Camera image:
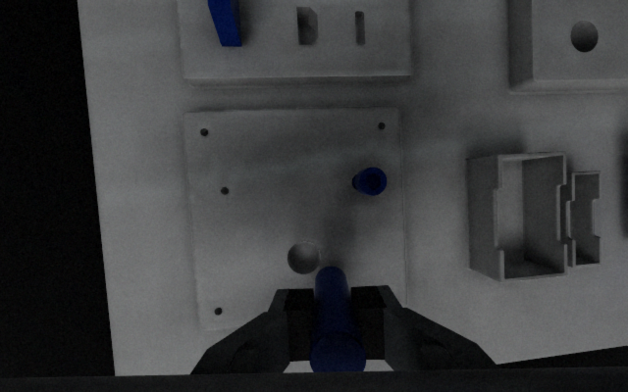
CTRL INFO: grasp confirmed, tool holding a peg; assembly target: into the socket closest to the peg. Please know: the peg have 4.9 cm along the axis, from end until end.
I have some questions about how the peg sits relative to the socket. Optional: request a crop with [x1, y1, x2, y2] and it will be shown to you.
[250, 212, 430, 392]
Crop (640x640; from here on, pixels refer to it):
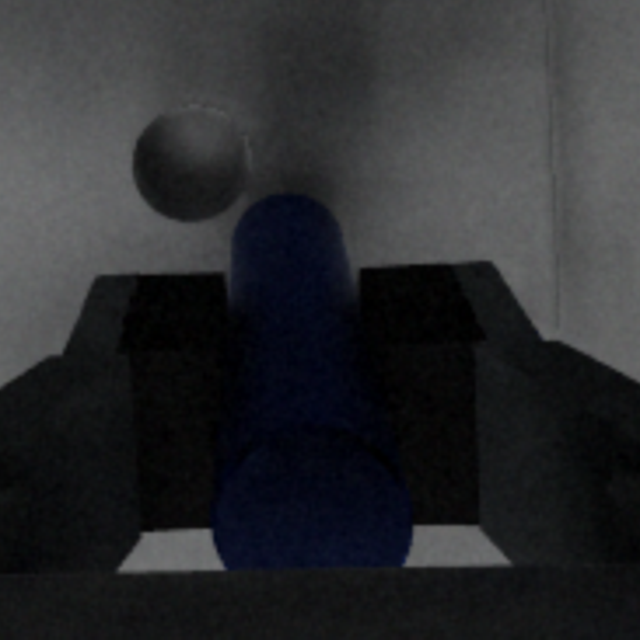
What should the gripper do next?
Swing the peg's rear end 7.4° to the right, pivoting on its leading end. Shift the peg 10 mm to the left and 14 mm nearer to the camera. Then slide it straight in.
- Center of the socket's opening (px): (192, 163)
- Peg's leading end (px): (287, 246)
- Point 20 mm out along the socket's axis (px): (199, 217)
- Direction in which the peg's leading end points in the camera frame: [0.04, -0.05, 1.00]
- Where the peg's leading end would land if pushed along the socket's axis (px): (283, 235)
